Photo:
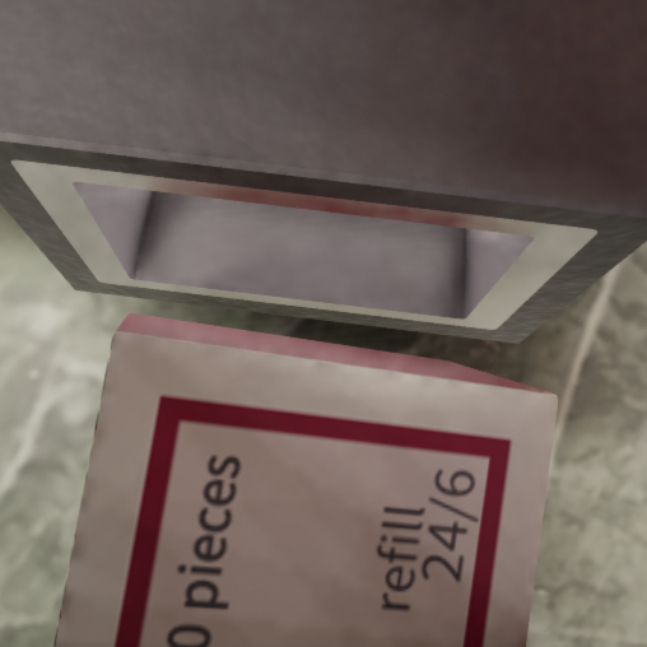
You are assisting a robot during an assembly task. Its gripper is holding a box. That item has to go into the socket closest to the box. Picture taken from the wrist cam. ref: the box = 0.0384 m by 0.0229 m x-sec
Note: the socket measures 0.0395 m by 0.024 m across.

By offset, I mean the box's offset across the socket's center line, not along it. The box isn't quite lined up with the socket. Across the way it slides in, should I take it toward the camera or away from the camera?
toward

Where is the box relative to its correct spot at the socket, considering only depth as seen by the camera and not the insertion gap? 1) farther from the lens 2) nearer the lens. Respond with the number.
1

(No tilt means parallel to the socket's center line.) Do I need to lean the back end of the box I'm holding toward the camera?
Yes.

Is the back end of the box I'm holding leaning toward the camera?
No.

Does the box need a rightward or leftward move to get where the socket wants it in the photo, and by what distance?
Leftward, 3 mm

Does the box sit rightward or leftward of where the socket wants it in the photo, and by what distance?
Rightward, 3 mm

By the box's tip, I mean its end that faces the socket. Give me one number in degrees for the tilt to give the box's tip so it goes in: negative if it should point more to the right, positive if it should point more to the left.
+3°

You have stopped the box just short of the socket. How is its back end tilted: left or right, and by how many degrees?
Left, 3°

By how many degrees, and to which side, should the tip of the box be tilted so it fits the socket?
3° to the left
